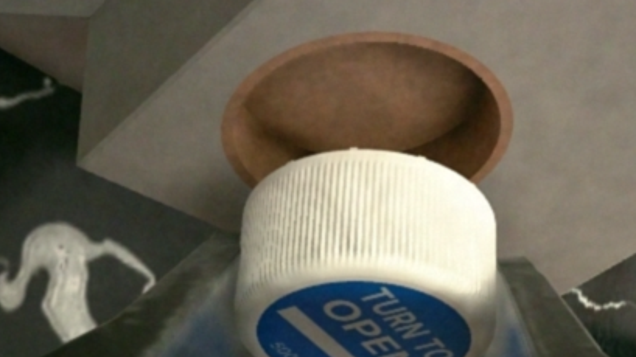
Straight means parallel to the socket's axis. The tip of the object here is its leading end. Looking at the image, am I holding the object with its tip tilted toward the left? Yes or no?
No

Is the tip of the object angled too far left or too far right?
Too far right

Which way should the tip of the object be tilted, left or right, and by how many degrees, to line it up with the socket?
Left, 6 degrees

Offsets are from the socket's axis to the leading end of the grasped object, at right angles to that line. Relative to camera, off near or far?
Far

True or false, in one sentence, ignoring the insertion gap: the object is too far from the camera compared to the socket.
True, it is too far from the camera.

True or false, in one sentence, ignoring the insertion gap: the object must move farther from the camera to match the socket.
False, it must not move farther from the camera.

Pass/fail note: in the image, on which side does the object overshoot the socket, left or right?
Left

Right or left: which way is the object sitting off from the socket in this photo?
left

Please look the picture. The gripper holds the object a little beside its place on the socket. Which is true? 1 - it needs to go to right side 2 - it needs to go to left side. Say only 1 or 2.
1
